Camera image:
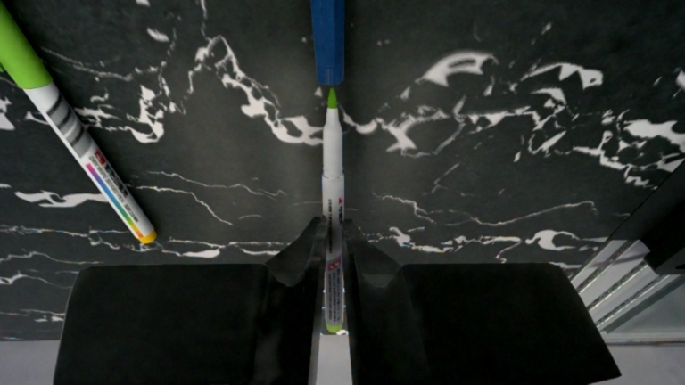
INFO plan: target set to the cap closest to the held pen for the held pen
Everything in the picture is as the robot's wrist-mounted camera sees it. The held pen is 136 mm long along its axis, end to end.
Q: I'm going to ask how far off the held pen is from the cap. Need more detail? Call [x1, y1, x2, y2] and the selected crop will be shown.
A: [290, 70, 410, 190]
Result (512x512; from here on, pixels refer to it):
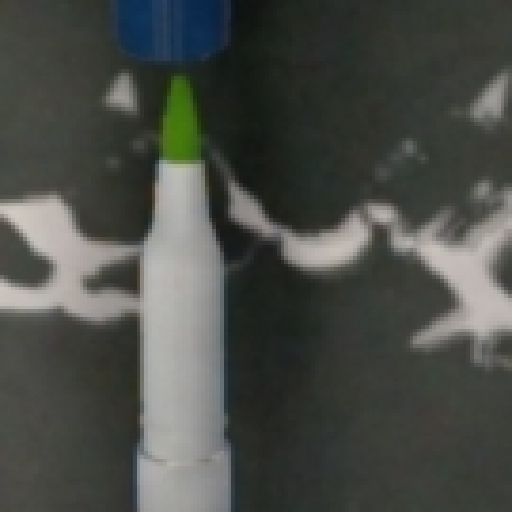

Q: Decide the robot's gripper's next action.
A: Swing the held pen's tail end 16° further from the camera, pivoting on its leading end. Move the held pen 0.0063 m further from the camera. Then slide it straight in.
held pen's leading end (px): (180, 74)
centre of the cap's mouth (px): (172, 39)
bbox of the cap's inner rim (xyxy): [124, 20, 220, 59]
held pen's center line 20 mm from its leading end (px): (182, 287)
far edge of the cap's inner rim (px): (171, 20)
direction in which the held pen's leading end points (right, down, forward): [0.00, -0.89, -0.45]
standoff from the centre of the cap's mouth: 0.0008 m
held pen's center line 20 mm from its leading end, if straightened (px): (186, 264)
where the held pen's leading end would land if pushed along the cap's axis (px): (179, 66)
